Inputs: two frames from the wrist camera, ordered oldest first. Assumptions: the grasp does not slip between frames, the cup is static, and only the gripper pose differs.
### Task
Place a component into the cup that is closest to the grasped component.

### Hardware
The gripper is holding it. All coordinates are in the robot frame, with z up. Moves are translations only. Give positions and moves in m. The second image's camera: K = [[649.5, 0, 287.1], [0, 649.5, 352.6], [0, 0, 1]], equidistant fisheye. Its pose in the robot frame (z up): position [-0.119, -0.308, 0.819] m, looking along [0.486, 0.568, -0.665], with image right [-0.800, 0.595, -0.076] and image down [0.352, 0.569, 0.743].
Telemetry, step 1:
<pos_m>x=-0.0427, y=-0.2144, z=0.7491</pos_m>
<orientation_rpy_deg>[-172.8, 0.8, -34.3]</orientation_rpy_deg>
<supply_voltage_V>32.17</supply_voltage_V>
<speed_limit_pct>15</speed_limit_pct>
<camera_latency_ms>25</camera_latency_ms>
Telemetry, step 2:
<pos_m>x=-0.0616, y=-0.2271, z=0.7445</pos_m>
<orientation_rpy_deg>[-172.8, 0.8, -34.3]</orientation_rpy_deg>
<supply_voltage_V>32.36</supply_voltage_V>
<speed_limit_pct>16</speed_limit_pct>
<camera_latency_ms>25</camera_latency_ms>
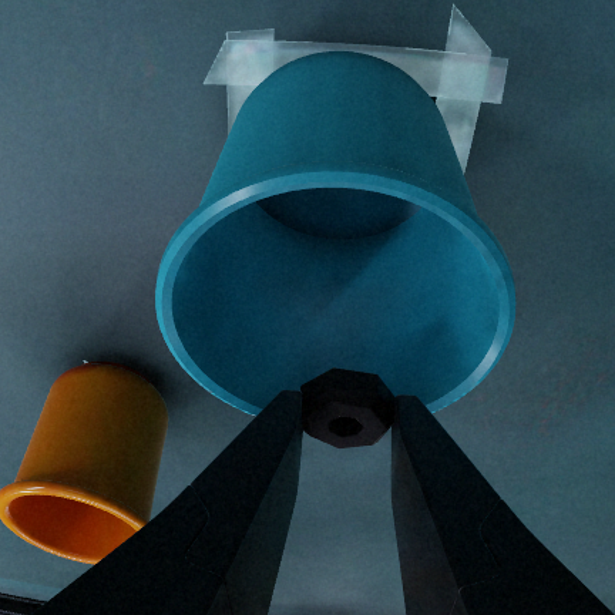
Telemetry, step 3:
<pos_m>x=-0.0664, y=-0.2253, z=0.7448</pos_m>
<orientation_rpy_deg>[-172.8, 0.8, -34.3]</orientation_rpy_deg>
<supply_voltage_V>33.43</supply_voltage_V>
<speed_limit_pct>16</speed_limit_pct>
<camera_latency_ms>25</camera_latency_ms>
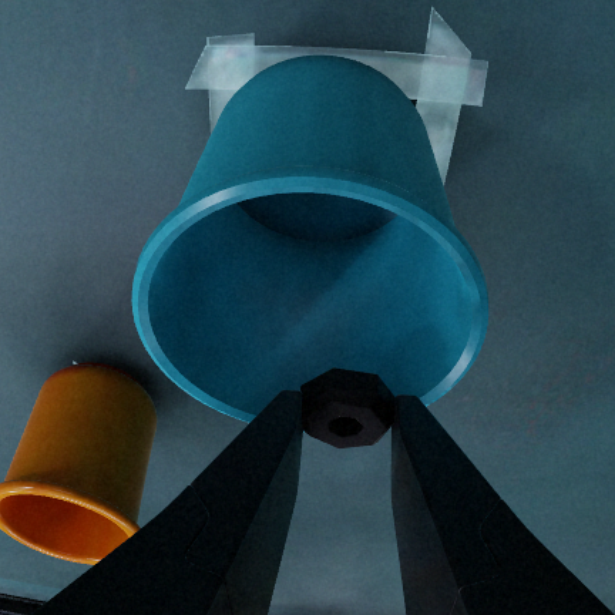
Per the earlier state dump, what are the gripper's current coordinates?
x=-0.0664, y=-0.2253, z=0.7448
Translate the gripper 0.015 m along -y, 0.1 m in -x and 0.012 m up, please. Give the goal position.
x=-0.1664, y=-0.2403, z=0.7568
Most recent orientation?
[-172.8, 0.8, -34.3]
